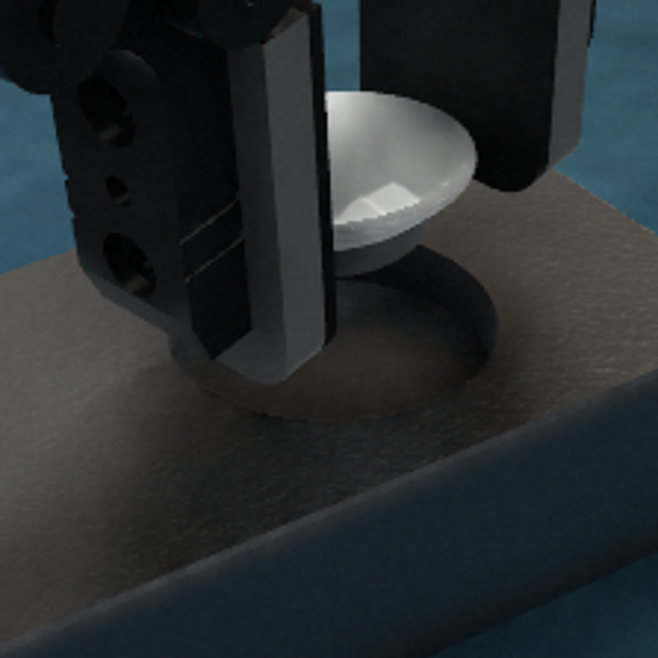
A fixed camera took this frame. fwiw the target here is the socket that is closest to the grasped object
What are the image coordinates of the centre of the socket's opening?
x=328, y=318
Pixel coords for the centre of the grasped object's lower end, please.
x=326, y=227
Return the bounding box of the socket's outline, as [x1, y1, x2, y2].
[163, 229, 497, 421]
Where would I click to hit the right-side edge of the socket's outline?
x=498, y=320
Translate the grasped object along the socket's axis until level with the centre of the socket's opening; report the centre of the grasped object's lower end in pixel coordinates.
x=325, y=304
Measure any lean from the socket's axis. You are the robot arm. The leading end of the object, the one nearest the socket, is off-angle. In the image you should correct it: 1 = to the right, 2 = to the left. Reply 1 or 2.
2
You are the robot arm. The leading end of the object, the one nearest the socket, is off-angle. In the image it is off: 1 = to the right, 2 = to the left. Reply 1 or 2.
1
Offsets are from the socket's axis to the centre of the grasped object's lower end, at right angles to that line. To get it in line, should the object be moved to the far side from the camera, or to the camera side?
To the camera side, 2.6 mm.
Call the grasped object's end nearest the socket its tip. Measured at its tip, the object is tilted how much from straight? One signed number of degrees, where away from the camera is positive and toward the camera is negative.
-3°
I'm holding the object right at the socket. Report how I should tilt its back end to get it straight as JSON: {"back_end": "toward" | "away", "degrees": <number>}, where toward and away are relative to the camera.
{"back_end": "toward", "degrees": 3}
